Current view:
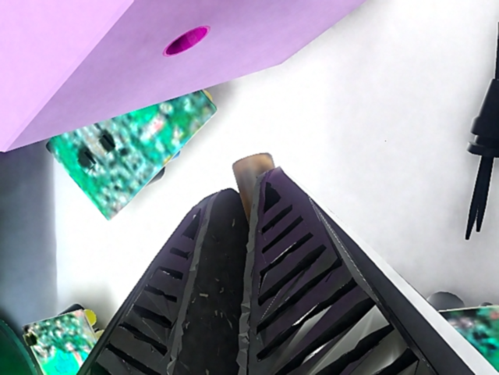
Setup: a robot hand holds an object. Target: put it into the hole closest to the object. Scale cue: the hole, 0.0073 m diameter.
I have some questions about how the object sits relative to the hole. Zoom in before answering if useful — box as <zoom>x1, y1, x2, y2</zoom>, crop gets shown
<zoom>70, 0, 320, 250</zoom>
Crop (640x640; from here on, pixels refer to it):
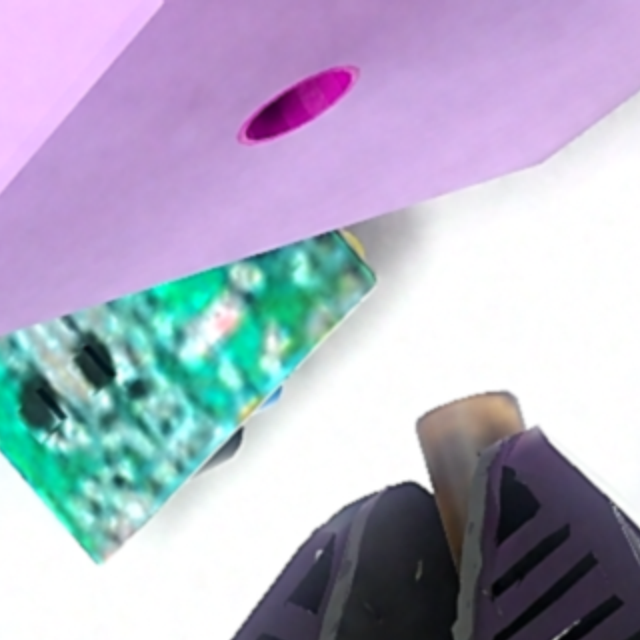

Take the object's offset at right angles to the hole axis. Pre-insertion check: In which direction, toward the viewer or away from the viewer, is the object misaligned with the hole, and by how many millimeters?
Away from the viewer, 2.2 mm

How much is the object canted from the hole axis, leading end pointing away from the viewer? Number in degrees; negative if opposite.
12

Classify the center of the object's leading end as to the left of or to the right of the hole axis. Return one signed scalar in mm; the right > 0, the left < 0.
-0.5

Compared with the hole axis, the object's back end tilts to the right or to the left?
left
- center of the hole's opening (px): (298, 106)
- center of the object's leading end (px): (464, 408)
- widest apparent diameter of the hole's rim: 121 px
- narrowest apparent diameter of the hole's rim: 34 px
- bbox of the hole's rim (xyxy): [244, 70, 351, 140]
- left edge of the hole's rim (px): (245, 137)
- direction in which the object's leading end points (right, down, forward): [-0.28, -0.95, 0.16]
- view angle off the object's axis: 78°
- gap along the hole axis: 20.6 mm
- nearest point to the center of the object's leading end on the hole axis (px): (471, 404)
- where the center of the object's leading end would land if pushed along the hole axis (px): (296, 119)
